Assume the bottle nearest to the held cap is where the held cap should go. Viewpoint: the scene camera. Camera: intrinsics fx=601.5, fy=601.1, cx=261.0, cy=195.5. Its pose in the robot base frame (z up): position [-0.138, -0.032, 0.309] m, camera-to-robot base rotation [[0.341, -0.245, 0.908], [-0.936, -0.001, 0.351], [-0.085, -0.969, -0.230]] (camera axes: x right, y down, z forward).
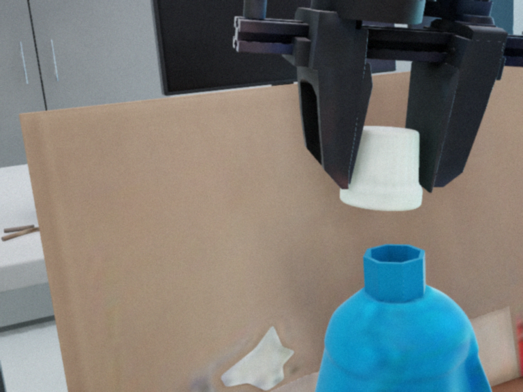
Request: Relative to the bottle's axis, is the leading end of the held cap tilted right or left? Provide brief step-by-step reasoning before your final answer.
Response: Leading end at (379, 202)
20 mm back along its center line: (384, 140)
If it were straight, that would be at (377, 141)
The difference has a component of 7.6 px right
At about 3.23 px/mm, that's 7.6 / 3.23 = 2.4 mm
Its upper end leans asin(2.4 / 20) = 7° that way, so its leading end points left
Answer: Left
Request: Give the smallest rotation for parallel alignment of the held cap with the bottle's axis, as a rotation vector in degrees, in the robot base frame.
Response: [-6, -4, 0]
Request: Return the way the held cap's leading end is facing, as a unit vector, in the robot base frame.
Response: [-0.07, 0.11, -0.99]
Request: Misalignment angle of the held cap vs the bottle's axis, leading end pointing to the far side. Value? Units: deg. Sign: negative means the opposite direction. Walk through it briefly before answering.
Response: Leading end at (379, 202)
20 mm back along its center line: (384, 140)
If it were straight, that would be at (377, 141)
The difference has a component of 0.5 px to the far side
At about 0.49 px/mm, that's 0.5 / 0.49 = 1.0 mm
Its upper end leans asin(1.0 / 20) = 3° that way, so its leading end points to the near side
Answer: -3
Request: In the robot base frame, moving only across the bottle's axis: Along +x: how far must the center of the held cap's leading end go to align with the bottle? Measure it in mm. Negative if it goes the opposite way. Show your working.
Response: Move right ≈ 3.9 mm, along [0.16, -0.99, 0.00]
Move to the far side ≈ 2.4 mm, along [0.99, 0.16, 0.00]
x: 3.9 × 0.16 + 2.4 × 0.99 = 3.0 mm
Answer: 3.0
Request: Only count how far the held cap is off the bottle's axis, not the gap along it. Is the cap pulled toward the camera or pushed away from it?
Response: pulled
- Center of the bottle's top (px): (394, 253)
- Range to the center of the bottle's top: 20.6 cm
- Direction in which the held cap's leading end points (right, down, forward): [-0.04, 0.98, 0.21]
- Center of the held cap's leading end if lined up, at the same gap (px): (392, 200)
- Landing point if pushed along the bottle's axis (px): (382, 256)
